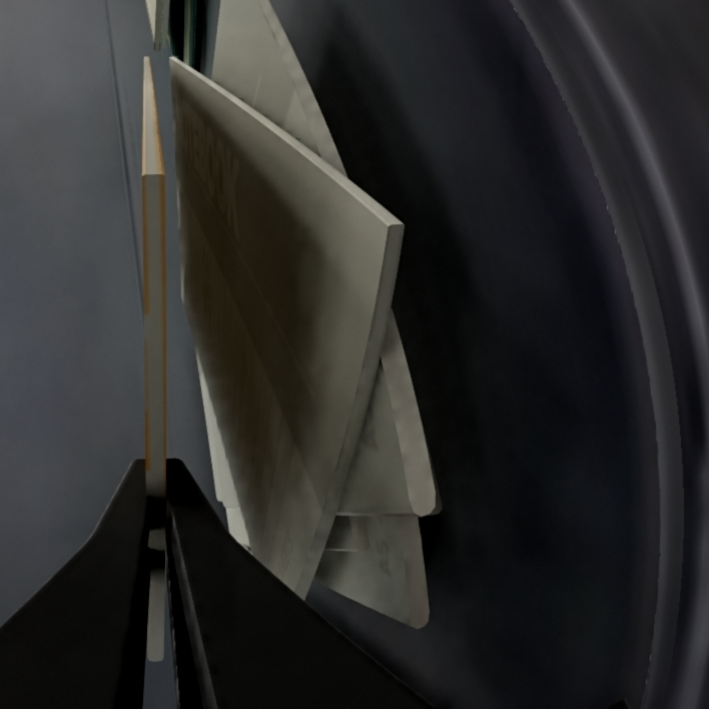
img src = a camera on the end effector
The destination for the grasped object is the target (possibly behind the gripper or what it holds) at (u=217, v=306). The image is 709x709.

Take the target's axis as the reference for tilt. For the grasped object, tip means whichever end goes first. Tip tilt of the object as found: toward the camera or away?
As found, the tip is tilted 3° toward the camera.
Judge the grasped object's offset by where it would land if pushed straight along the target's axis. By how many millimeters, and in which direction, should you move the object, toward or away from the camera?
6.7 mm away from the camera
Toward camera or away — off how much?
6.7 mm toward the camera.
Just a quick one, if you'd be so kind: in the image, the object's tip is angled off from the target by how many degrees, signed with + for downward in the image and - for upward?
+5°
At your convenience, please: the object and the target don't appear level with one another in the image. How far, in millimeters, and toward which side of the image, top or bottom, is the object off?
Toward the top, 9.5 mm
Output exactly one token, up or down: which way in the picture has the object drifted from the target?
up
